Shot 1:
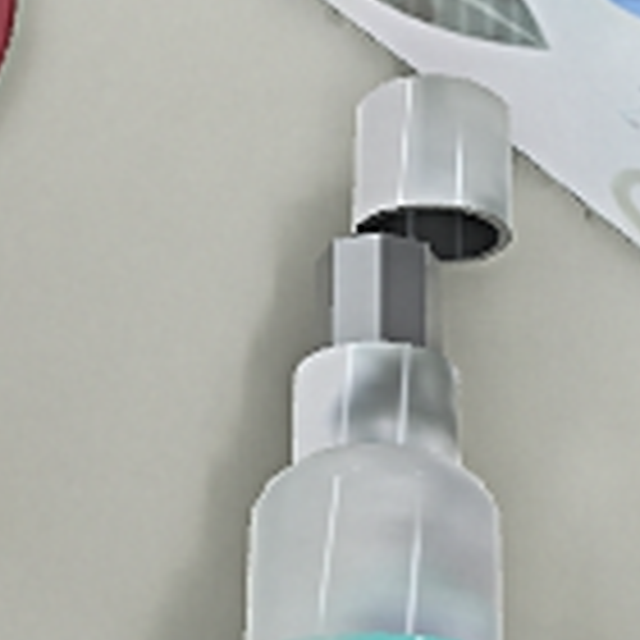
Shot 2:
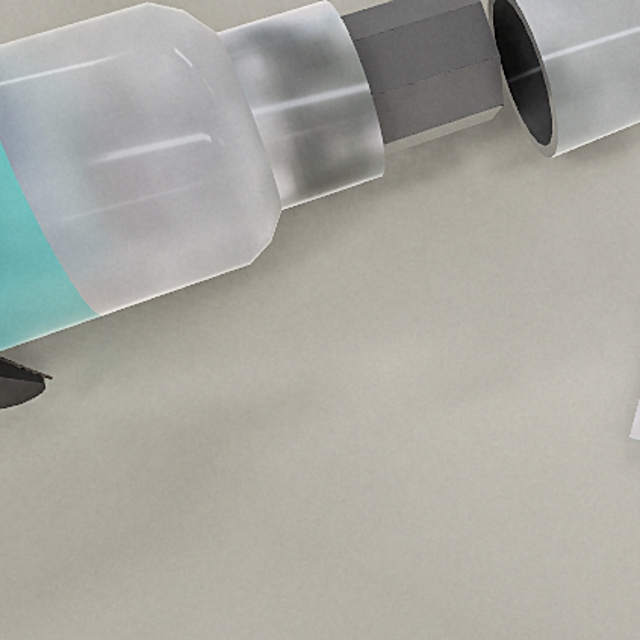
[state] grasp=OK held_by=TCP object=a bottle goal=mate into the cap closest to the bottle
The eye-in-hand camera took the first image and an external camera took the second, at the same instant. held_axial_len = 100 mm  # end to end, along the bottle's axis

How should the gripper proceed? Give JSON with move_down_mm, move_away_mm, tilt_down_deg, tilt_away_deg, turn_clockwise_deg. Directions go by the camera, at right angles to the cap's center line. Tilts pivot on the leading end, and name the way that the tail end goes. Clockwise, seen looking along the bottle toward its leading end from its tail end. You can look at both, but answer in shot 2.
{"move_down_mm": 5.1, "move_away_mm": -7.5, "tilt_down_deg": 3, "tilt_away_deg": 6, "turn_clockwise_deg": 0}
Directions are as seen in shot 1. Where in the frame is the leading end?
(377, 263)
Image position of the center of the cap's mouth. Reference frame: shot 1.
(433, 236)
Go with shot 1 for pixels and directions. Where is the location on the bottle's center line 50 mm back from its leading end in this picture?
(375, 567)
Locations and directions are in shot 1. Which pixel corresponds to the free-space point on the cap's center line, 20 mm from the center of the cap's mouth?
(431, 357)
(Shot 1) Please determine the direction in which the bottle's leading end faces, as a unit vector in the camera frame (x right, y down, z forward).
[0.04, -0.91, 0.41]
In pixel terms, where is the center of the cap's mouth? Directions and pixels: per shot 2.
(521, 73)
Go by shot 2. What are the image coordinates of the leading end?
(476, 52)
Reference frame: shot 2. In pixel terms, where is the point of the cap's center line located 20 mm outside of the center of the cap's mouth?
(394, 124)
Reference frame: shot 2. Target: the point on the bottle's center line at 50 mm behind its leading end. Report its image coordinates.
(151, 156)
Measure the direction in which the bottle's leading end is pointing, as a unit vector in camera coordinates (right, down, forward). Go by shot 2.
[0.91, -0.37, 0.17]
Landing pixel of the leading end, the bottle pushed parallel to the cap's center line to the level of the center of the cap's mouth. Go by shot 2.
(498, 43)
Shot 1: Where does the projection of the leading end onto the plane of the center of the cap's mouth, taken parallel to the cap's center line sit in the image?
(378, 242)
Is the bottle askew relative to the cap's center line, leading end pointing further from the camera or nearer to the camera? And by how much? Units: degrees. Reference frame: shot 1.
further, 7 deg
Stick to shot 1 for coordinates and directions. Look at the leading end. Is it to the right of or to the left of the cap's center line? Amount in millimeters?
left, 9 mm
